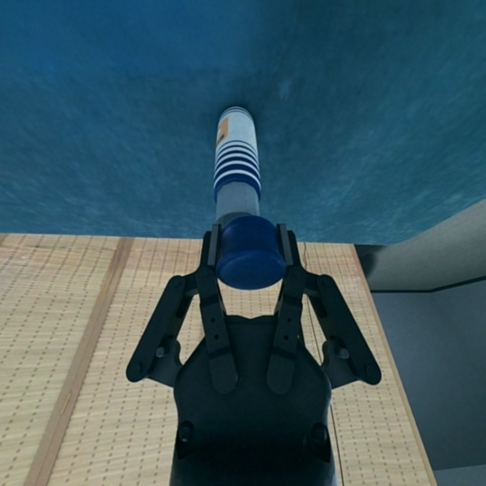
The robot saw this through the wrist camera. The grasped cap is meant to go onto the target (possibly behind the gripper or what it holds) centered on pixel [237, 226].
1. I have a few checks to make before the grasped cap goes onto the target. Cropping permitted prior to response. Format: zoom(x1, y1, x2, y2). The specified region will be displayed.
zoom(190, 180, 320, 310)
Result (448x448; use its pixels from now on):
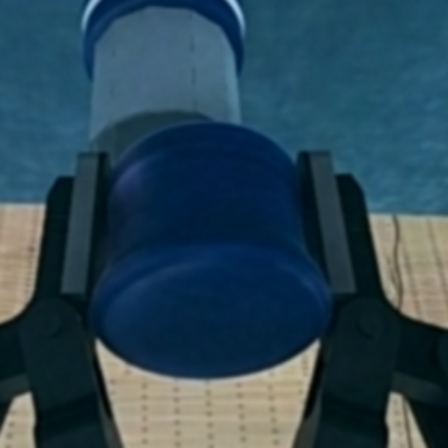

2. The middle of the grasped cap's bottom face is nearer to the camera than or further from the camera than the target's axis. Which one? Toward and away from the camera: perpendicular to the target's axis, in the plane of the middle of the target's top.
nearer

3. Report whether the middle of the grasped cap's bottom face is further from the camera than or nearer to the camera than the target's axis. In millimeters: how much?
3.0 mm nearer

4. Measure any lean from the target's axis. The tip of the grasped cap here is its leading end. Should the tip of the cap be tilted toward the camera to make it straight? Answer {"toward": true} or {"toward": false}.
{"toward": true}

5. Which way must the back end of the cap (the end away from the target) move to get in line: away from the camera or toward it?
Away from the camera

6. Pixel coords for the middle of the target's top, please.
x=165, y=159

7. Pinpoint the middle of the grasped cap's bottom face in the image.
x=203, y=195

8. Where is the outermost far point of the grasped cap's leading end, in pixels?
x=203, y=253

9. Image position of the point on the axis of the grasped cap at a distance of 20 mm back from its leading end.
x=207, y=260

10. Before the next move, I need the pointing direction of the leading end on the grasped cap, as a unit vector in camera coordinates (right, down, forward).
[-0.02, -0.75, 0.66]

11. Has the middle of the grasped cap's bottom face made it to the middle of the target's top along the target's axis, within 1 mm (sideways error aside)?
no

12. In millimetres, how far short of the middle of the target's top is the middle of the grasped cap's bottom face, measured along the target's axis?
13.3 mm

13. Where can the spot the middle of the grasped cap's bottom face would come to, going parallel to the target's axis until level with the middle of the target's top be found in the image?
x=200, y=151

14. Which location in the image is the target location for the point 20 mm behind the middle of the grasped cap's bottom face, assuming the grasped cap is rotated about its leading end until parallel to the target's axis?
x=207, y=269
